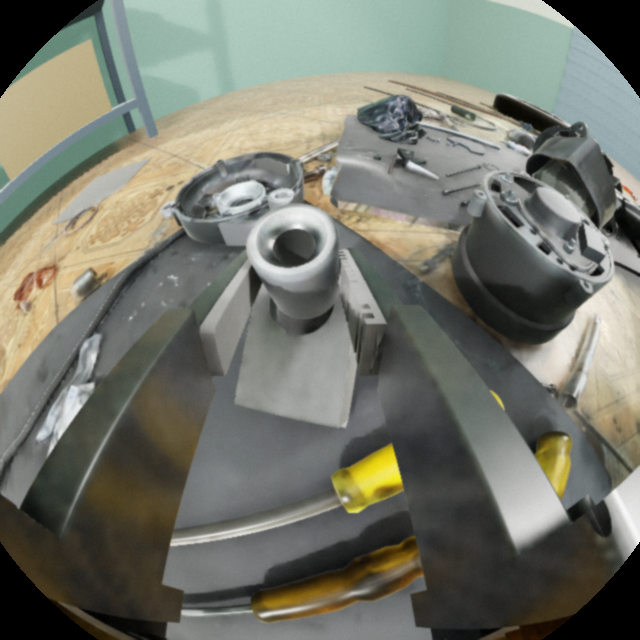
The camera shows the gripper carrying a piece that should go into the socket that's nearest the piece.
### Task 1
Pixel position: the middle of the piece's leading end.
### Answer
(305, 286)
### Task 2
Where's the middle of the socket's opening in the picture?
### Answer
(300, 301)
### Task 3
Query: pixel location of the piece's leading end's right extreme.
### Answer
(339, 286)
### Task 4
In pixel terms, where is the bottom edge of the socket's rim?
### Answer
(300, 335)
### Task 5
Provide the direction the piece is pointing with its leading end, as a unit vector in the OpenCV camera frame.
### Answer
[0.06, 0.30, 0.95]
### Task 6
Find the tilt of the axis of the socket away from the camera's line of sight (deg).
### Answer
25 degrees
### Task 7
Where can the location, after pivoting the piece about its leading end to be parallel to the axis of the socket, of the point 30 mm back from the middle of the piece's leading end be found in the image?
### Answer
(277, 251)
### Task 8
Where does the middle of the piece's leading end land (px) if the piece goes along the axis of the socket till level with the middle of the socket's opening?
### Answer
(311, 294)
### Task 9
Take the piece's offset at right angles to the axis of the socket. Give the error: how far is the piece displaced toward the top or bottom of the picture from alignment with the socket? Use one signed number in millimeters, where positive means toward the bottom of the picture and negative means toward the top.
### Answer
-3 mm
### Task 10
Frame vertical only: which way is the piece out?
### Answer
Toward the top
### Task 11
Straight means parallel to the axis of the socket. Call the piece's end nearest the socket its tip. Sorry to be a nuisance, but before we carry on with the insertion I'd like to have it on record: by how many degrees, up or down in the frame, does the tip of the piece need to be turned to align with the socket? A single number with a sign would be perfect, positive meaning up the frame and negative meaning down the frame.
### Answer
+3°
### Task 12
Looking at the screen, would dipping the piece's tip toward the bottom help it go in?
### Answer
No
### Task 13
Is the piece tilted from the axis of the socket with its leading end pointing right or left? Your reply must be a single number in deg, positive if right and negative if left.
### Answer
-10
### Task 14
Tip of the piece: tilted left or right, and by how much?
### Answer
Left by 10°
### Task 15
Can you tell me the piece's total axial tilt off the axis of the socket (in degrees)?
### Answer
10 degrees
